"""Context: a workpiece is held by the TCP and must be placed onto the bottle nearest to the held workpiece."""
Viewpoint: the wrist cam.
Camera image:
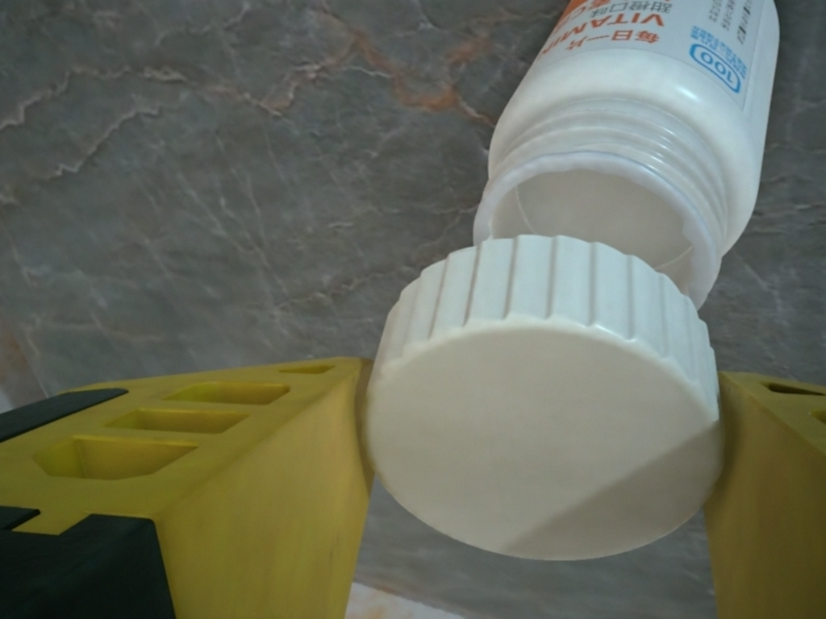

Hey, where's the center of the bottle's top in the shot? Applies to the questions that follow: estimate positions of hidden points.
(586, 261)
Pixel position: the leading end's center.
(541, 369)
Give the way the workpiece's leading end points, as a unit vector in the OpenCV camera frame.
[0.17, -0.63, 0.76]
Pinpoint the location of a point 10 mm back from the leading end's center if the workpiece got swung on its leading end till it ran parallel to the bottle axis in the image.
(521, 427)
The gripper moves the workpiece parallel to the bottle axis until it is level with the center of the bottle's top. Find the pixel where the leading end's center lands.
(580, 258)
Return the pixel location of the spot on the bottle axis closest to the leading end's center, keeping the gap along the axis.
(547, 372)
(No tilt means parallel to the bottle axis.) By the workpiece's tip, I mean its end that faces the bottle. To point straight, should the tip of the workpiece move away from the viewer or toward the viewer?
toward
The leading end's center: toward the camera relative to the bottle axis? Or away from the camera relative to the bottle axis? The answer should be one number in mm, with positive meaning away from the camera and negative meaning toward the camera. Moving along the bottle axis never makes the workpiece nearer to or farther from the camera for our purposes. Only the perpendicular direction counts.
-0.2
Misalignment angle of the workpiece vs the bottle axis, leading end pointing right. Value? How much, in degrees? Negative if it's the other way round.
-10
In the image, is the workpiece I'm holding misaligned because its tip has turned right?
No
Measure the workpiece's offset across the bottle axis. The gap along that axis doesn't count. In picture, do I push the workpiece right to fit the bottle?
Yes
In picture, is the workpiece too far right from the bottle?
No
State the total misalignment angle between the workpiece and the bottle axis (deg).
11°
